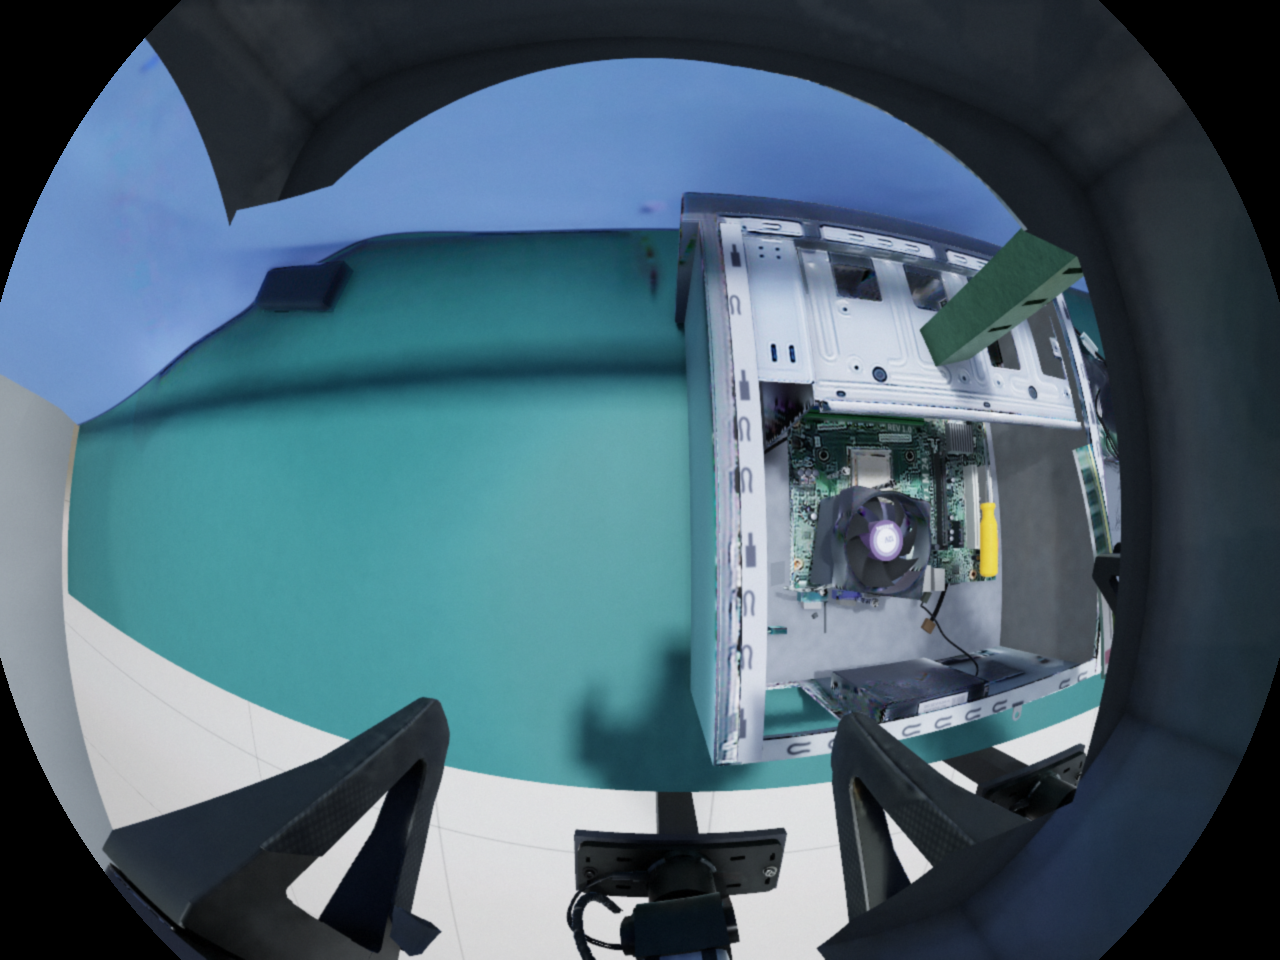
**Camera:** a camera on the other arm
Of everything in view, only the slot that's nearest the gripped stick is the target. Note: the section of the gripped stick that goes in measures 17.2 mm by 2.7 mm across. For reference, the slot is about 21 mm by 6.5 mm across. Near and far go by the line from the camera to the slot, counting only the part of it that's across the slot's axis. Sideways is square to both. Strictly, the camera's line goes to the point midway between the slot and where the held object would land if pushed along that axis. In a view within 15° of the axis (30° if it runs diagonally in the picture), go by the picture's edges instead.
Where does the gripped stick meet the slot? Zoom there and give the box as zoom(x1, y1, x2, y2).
zoom(820, 200, 1210, 590)
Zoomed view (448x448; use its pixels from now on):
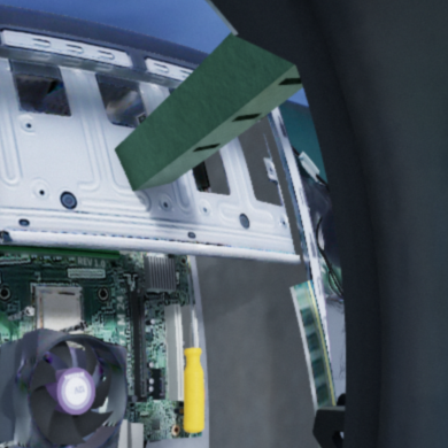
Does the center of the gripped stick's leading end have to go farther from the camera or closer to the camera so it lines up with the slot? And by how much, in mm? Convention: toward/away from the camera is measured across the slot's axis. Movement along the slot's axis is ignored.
Can't tell exactly from this view: probably between 9 mm closer and 2 mm farther. I'd look again from closer, or from another side.
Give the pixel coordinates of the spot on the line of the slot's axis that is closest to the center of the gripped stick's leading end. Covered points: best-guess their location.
[308, 280]
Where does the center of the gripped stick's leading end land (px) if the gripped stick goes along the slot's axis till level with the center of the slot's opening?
[240, 120]
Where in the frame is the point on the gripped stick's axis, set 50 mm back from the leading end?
[323, 386]
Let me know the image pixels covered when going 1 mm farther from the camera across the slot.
0.5
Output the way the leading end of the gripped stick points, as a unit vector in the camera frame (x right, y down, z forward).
[-0.18, -0.96, 0.19]
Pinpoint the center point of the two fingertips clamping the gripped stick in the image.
[328, 412]
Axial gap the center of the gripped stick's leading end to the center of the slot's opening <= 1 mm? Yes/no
No
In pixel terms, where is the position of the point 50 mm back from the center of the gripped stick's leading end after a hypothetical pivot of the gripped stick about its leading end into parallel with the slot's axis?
[323, 384]
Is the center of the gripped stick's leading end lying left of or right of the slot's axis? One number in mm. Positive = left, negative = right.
+4
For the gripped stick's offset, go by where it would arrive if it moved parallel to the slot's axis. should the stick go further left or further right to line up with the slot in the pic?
further right
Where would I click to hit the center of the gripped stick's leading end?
[300, 283]
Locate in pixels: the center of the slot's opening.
[246, 117]
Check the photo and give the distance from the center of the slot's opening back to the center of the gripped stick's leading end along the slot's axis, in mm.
83 mm
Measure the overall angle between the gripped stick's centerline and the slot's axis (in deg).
5 degrees
